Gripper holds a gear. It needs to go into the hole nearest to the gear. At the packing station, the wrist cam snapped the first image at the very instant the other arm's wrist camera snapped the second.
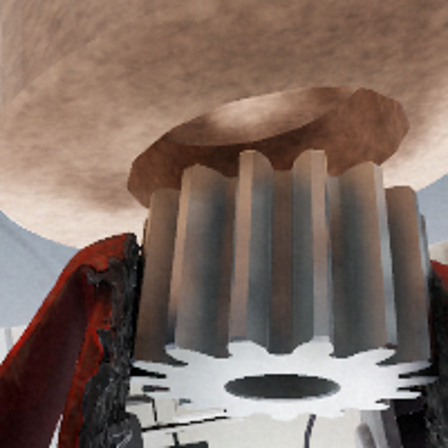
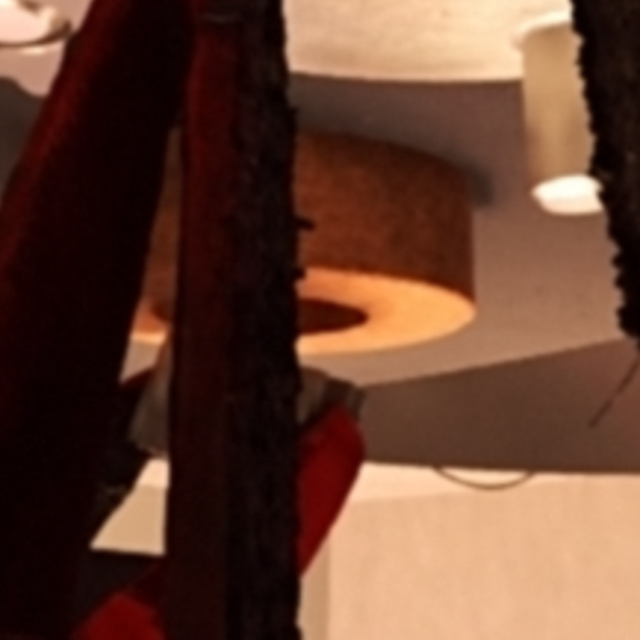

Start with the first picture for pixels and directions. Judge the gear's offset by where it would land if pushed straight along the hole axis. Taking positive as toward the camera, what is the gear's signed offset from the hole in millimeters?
-2.4 mm

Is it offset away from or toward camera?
Away

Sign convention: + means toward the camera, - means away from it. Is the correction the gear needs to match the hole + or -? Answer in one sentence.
The correction is +.

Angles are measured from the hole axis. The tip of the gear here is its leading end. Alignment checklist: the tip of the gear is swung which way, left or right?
right

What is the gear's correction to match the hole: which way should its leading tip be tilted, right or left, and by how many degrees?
Left, 12 degrees

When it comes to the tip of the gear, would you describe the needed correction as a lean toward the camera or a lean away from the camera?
Toward

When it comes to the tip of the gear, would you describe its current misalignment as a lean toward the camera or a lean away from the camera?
Away
